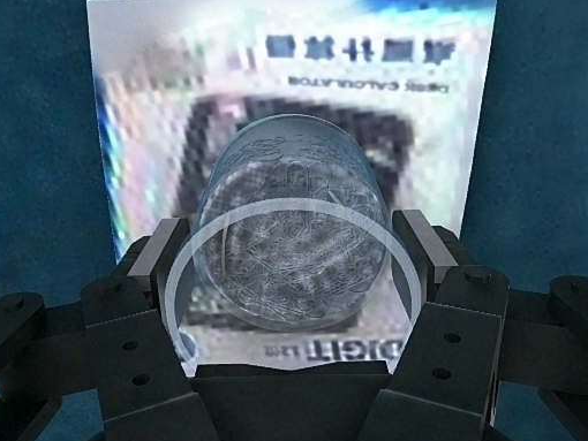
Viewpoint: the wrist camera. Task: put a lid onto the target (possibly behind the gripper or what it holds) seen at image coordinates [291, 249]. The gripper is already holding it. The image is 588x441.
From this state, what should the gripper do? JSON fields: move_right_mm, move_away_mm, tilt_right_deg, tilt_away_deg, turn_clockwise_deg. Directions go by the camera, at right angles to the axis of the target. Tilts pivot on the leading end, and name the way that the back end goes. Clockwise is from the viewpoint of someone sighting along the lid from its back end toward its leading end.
{"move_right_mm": 0.2, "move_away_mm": 0.2, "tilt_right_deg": 0, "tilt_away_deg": -2, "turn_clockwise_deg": 0}
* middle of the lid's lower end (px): [291, 297]
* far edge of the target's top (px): [292, 334]
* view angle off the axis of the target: 29 degrees
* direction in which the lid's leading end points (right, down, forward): [0.03, -0.41, 0.91]

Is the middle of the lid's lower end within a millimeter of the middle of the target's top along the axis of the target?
no
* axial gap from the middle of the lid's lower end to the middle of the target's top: 23.7 mm
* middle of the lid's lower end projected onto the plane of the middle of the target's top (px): [291, 249]
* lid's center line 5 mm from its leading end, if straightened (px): [291, 309]
